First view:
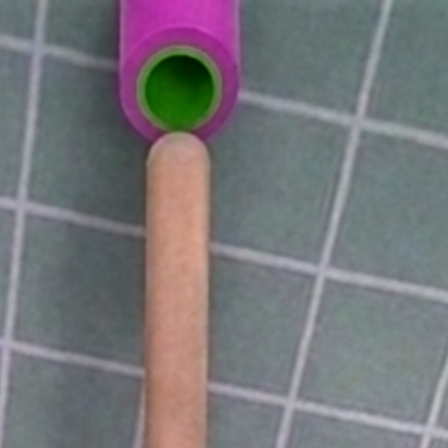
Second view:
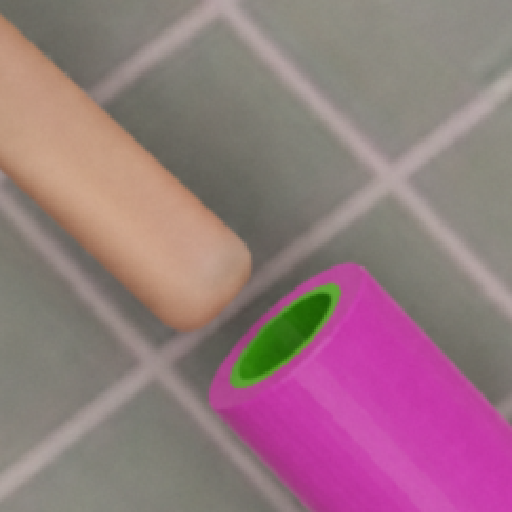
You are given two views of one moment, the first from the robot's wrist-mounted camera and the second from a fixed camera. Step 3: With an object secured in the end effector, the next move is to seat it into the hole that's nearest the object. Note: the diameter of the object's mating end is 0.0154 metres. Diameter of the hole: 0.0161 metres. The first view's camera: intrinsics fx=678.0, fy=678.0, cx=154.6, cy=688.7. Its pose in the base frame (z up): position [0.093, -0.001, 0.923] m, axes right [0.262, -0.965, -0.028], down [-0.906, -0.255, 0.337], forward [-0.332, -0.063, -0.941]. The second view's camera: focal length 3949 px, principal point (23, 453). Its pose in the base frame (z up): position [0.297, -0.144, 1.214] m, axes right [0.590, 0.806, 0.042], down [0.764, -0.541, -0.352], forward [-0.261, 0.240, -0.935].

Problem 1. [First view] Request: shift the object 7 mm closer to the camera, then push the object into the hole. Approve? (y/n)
No. Tilt the object's back end 10 degrees closer to the camera, pivoting on its leading end. Then make that move, and push it straight in.
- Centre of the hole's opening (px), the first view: (179, 91)
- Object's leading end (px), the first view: (178, 148)
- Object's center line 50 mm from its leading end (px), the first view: (176, 357)
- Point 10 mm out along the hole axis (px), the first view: (179, 129)
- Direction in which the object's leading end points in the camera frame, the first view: [0.01, -1.00, -0.03]
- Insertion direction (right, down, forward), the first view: [0.01, -0.99, 0.14]
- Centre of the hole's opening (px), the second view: (284, 335)
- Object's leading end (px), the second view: (224, 302)
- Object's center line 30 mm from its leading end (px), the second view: (62, 150)
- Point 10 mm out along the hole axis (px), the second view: (235, 283)
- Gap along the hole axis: 7 mm
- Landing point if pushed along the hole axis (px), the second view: (259, 338)
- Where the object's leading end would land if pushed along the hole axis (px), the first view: (178, 122)
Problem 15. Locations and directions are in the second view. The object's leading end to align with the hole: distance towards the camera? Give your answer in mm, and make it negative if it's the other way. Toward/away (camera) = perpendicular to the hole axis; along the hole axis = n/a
+7
